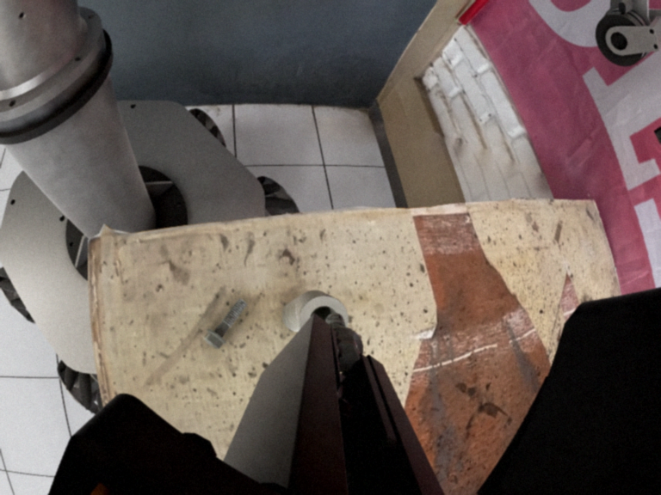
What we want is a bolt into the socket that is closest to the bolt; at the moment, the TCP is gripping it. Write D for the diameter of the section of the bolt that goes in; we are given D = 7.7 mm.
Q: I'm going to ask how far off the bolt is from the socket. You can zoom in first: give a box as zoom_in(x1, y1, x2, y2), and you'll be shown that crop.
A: zoom_in(300, 270, 400, 370)
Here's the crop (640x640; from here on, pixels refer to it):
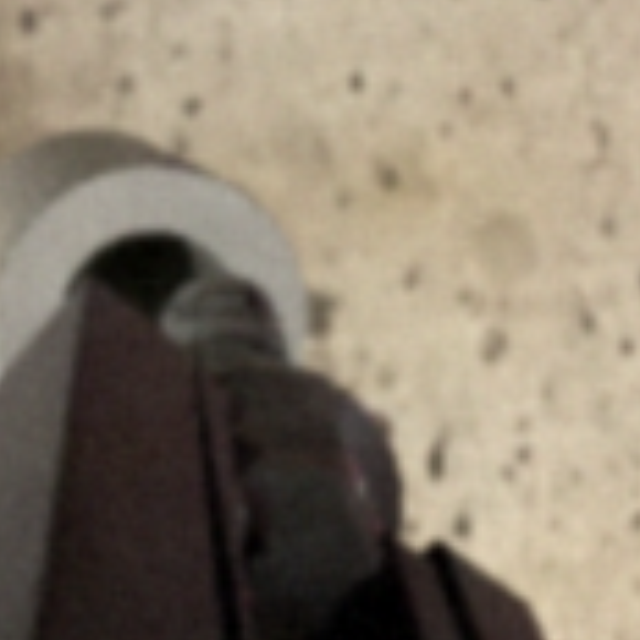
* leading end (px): x=219, y=329
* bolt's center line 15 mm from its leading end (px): x=233, y=405
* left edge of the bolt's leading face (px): x=160, y=329
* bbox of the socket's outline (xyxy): [59, 231, 243, 411]
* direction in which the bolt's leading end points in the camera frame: [-0.04, -0.07, 1.00]
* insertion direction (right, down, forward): [-0.15, 0.07, 0.99]
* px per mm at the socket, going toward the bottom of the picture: 13.3
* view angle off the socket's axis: 12°
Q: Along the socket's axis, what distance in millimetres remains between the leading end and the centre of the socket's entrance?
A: Hard to tell from nearly end-on: about 3 to 19 mm. A side view would settle it.
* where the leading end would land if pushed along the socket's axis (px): x=181, y=294
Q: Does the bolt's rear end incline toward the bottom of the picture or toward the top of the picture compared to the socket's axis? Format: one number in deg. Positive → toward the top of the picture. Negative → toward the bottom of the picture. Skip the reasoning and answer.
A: -8
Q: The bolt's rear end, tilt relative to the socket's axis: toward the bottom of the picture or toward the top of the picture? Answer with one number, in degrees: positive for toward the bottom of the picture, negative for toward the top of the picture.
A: 8
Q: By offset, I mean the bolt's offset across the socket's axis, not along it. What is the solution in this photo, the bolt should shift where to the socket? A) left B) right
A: A
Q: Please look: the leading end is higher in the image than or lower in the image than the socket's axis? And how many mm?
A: higher, 2.0 mm
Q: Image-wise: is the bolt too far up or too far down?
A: Too far up
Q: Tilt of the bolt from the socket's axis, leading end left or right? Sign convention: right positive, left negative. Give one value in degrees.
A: 6
